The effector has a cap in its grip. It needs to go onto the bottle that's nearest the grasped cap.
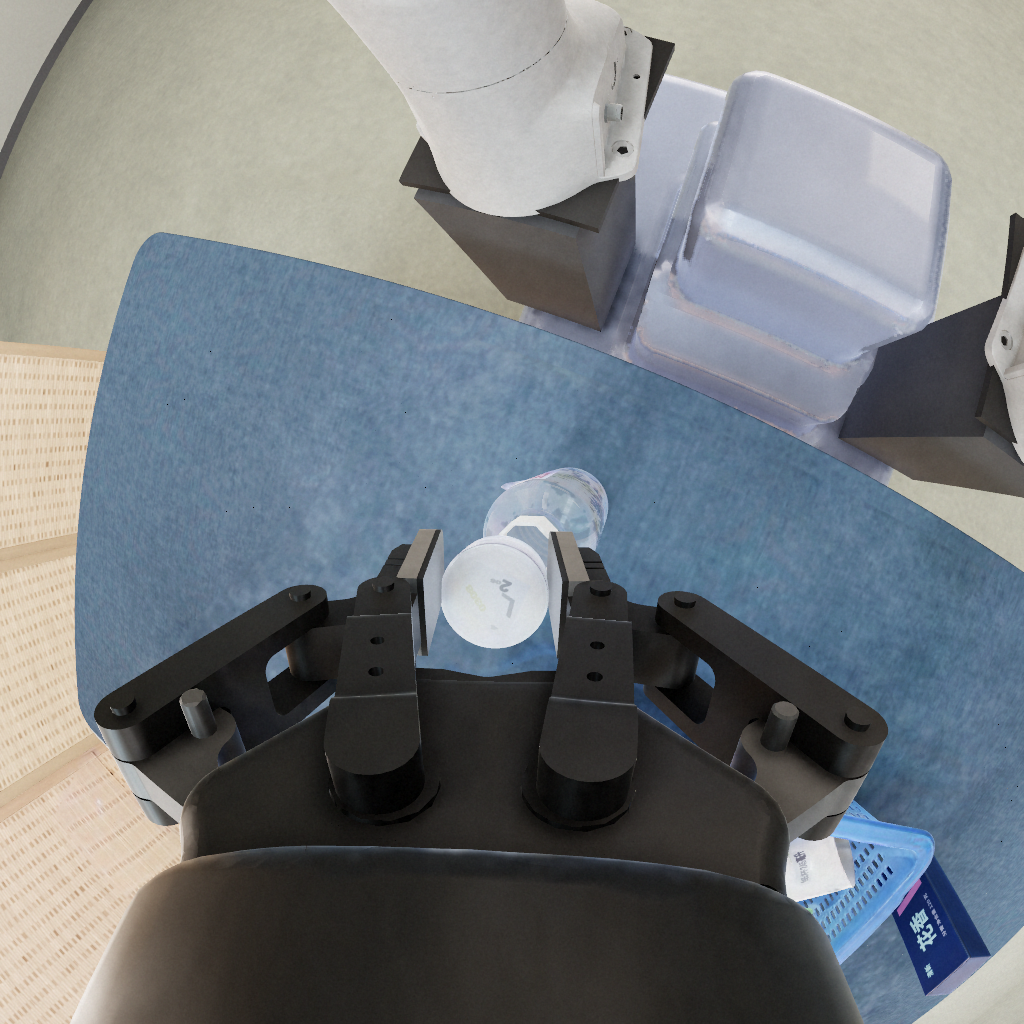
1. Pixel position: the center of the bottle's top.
[523, 553]
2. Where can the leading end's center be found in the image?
[499, 583]
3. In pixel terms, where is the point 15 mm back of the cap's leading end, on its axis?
[495, 592]
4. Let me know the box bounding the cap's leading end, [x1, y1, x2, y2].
[452, 535, 548, 629]
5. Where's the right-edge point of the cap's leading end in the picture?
[548, 584]
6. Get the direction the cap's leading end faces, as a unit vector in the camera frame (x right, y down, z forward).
[0.07, -0.06, 1.00]
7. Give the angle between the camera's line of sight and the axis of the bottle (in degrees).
16.5
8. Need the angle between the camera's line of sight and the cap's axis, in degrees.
12.5
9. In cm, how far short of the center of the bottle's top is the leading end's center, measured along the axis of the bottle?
3.69 cm
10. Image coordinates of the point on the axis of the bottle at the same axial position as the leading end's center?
[501, 575]
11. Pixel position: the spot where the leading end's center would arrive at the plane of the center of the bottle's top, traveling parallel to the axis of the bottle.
[521, 560]
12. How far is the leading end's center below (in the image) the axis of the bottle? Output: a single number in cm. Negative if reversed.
0.27
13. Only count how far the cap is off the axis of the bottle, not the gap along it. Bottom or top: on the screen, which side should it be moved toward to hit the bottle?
top
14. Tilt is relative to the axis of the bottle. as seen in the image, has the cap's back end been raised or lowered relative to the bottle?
it's been raised.
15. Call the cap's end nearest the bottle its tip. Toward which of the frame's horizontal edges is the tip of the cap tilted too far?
Toward the bottom edge
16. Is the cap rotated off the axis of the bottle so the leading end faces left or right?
Left
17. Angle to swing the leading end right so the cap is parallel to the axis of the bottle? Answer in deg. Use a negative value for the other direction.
8.9
